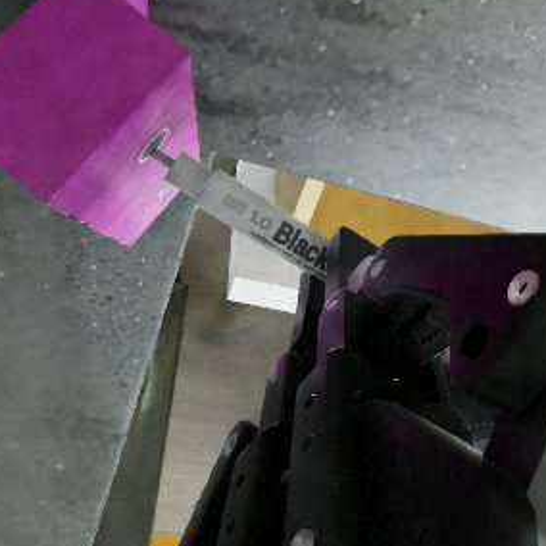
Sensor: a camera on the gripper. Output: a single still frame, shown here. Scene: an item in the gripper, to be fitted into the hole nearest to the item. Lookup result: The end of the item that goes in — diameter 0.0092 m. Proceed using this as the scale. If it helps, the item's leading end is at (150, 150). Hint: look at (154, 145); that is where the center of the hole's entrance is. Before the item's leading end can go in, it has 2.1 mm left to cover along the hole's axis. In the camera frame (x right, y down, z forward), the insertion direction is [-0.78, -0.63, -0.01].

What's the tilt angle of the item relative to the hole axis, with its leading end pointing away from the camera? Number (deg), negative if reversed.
-9
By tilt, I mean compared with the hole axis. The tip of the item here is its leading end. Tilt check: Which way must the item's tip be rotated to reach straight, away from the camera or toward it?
The tip must be rotated 9° away from the camera.
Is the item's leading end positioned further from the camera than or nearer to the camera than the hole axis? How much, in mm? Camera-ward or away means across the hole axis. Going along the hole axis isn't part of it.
Unclear from this view: somewhere between 14.0 mm nearer and 3.0 mm nearer. A closer look or another angle would help.
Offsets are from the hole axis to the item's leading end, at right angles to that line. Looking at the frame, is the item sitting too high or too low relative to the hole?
Too low
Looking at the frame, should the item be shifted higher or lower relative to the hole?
Higher
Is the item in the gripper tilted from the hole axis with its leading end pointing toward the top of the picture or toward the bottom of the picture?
down
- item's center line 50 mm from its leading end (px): (301, 246)
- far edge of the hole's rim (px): (157, 148)
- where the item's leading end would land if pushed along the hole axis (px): (144, 146)
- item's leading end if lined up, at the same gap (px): (159, 149)
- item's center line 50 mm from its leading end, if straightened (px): (293, 265)
